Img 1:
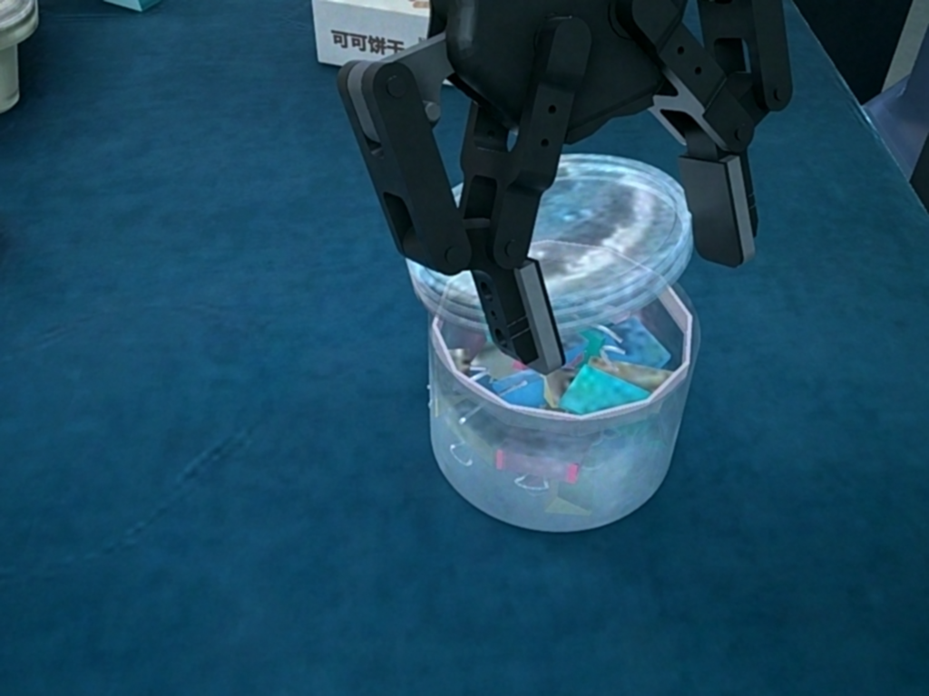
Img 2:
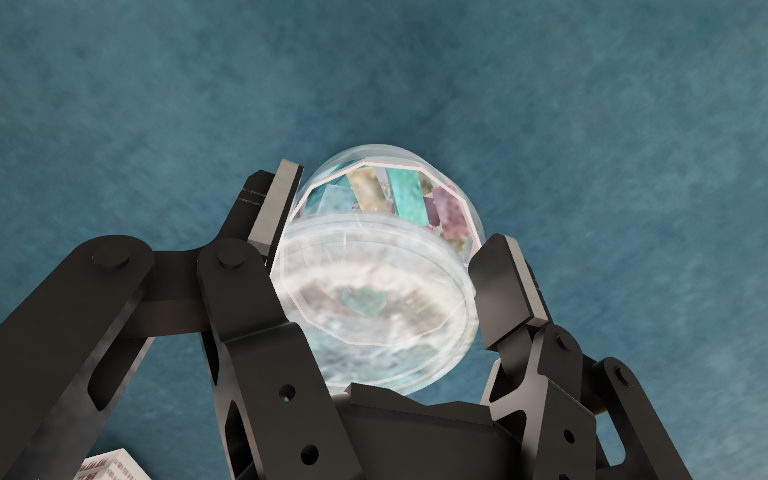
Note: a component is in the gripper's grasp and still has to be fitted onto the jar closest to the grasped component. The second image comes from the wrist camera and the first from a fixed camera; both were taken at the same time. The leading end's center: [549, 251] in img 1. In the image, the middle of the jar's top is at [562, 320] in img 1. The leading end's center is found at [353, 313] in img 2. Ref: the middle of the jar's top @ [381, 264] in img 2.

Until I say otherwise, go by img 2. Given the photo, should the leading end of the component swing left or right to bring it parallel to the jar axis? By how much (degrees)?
1° right
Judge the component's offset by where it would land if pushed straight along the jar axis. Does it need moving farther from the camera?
No.
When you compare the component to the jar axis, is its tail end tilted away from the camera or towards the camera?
Away
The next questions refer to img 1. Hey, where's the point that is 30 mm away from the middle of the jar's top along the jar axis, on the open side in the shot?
[570, 255]
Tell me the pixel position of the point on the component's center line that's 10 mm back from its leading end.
[545, 228]
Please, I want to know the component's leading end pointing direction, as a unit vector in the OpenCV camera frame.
[0.20, 0.78, 0.60]
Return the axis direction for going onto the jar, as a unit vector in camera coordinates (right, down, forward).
[-0.01, 0.71, 0.70]
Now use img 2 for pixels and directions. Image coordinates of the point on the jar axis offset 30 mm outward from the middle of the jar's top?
[385, 298]
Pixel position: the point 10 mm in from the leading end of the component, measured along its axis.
[353, 331]
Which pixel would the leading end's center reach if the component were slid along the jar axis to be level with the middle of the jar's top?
[354, 293]
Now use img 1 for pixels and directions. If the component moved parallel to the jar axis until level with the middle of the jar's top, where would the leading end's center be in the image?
[546, 285]
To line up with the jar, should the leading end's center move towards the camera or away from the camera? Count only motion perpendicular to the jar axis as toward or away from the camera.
Towards
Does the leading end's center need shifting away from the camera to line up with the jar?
No
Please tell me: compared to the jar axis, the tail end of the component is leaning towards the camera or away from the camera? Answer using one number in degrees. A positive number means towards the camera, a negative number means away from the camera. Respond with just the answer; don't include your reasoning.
-5
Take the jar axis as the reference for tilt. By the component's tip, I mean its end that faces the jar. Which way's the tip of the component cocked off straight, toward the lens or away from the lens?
Toward
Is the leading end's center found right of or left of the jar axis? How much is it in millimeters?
7 mm left
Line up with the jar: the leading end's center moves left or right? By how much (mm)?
7 mm right
